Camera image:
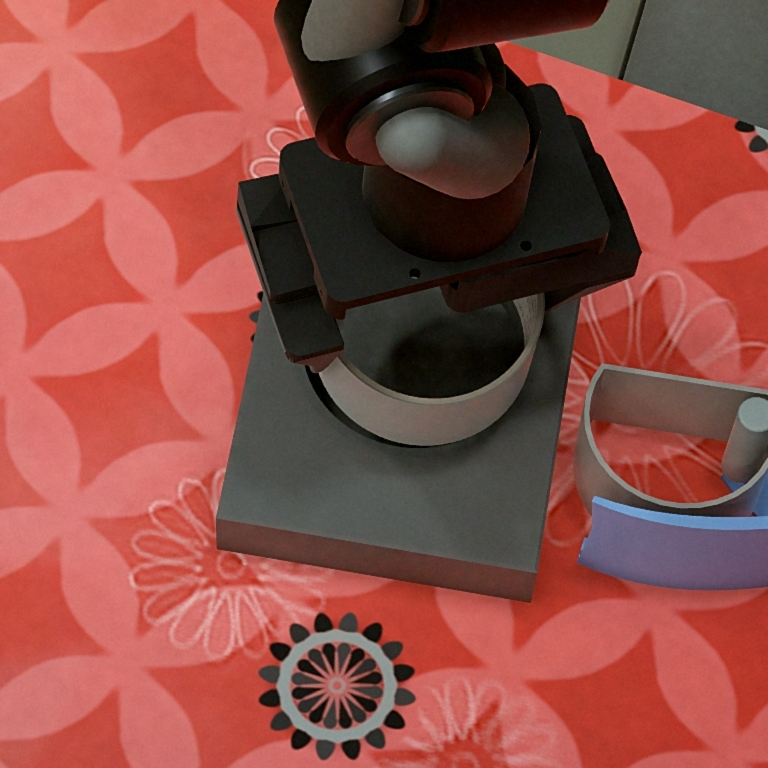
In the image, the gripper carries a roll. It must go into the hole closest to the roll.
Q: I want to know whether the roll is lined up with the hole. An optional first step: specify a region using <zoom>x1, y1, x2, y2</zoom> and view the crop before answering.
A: <zoom>180, 180, 600, 600</zoom>
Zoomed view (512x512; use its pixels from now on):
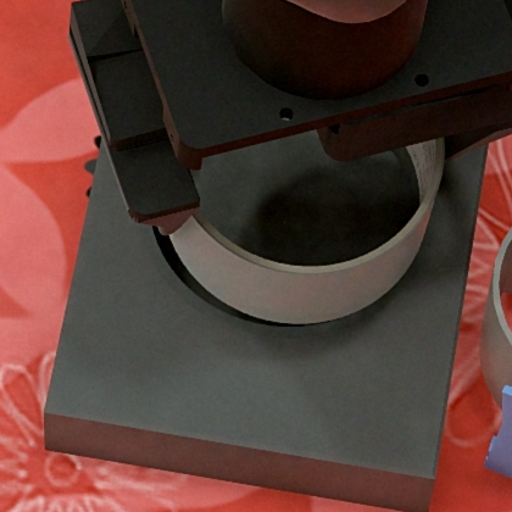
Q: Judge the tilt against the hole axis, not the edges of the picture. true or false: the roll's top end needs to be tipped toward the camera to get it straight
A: false
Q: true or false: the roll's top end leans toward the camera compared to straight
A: true
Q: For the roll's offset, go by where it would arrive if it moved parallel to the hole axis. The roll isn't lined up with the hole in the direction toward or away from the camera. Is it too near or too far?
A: Too near
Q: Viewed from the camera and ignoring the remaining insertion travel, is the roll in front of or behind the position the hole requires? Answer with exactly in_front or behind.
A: in_front
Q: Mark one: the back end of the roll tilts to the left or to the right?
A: right
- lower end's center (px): [295, 197]
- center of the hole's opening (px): [286, 202]
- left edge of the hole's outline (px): [149, 187]
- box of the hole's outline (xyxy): [149, 81, 423, 326]
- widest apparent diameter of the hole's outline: 275 px
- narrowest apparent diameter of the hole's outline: 243 px
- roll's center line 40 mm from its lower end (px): [305, 150]
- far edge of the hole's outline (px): [299, 81]
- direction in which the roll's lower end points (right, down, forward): [-0.06, 0.34, 0.94]
